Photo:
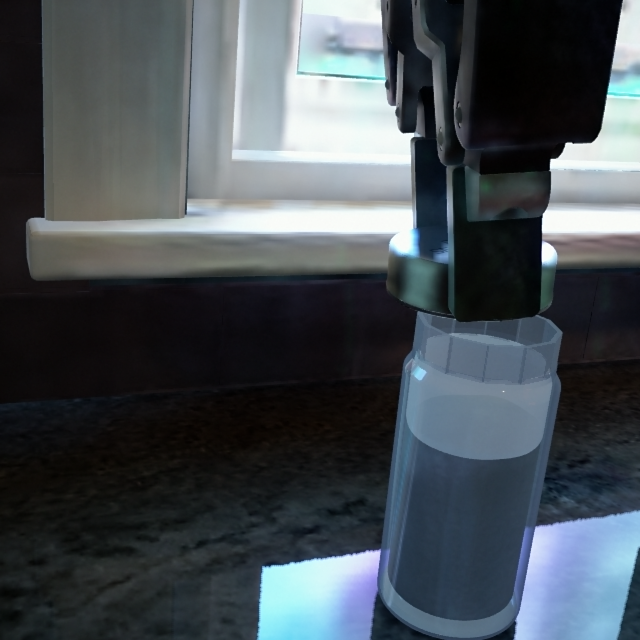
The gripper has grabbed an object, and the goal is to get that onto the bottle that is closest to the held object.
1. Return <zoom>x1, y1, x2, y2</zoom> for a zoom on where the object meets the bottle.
<zoom>340, 180, 640, 480</zoom>
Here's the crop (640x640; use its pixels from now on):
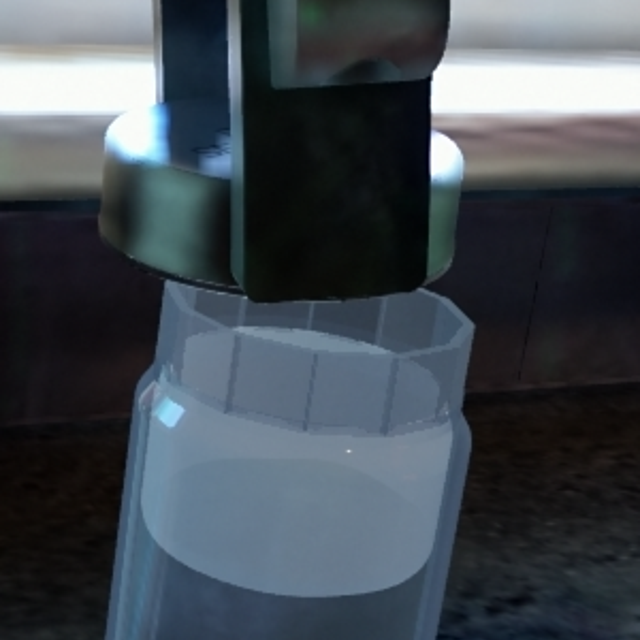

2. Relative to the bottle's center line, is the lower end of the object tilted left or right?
right

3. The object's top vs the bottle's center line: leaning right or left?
left

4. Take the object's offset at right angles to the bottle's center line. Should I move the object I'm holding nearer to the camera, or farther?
I should move it nearer.

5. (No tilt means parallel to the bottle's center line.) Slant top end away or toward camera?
away

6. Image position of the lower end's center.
(273, 242)

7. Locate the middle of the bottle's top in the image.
(318, 304)

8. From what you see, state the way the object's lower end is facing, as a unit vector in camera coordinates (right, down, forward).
[-0.03, 0.94, 0.35]

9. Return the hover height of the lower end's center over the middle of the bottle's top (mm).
6 mm

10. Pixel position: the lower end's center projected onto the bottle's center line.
(324, 259)

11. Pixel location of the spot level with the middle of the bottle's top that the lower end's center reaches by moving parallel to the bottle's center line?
(266, 286)

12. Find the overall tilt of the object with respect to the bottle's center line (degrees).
4 degrees
